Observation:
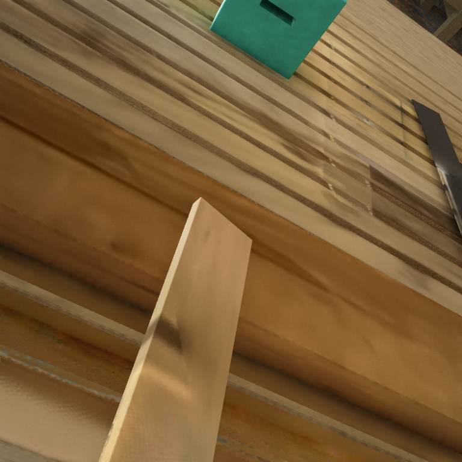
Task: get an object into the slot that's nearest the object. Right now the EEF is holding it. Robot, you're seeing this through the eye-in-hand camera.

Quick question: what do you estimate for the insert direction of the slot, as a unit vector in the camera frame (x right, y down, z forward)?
[0.18, -0.73, 0.66]
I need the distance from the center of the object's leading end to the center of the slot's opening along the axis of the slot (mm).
251.2 mm
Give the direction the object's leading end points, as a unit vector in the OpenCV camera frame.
[0.15, -0.62, 0.77]
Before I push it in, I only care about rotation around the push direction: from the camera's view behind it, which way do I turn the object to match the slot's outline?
Counterclockwise
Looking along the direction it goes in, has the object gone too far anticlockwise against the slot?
No
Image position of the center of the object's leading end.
(223, 221)
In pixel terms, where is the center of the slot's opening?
(277, 12)
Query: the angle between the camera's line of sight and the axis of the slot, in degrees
24°
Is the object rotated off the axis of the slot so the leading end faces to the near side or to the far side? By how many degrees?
far side, 9°
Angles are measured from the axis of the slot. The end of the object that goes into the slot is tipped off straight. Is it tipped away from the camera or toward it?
away
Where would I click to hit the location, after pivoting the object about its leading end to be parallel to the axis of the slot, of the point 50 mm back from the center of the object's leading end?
(196, 321)
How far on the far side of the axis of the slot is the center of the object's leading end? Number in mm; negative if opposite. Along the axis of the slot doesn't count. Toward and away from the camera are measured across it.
-19.2
